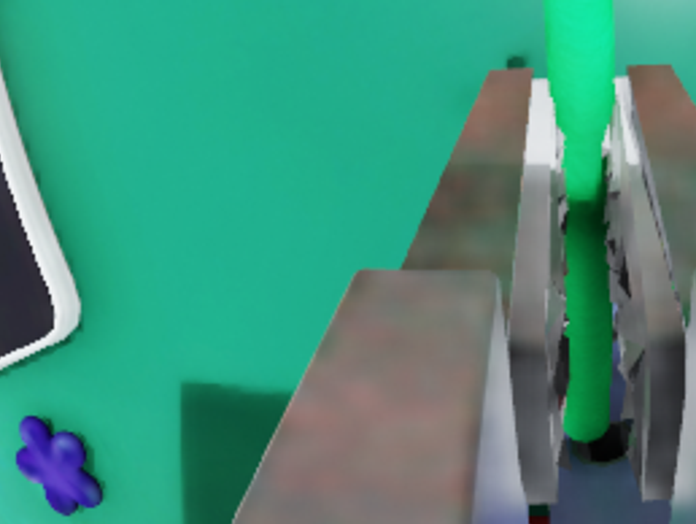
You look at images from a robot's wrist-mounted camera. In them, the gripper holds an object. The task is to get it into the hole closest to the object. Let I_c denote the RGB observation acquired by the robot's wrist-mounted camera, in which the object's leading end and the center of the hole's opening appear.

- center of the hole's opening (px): (603, 442)
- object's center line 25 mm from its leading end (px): (581, 295)
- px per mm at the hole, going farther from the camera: 5.4
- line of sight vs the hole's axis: 40°
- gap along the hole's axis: 2.6 mm
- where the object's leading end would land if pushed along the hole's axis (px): (588, 441)
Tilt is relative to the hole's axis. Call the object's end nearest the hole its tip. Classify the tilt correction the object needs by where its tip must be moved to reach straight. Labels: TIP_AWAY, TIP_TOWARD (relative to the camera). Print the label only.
TIP_TOWARD
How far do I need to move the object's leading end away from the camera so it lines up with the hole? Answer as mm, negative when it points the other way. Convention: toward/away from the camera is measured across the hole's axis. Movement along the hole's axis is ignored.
-0.6
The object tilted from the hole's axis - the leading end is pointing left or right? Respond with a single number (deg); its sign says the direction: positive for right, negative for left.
-4
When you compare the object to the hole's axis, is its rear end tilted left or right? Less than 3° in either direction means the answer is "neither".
right
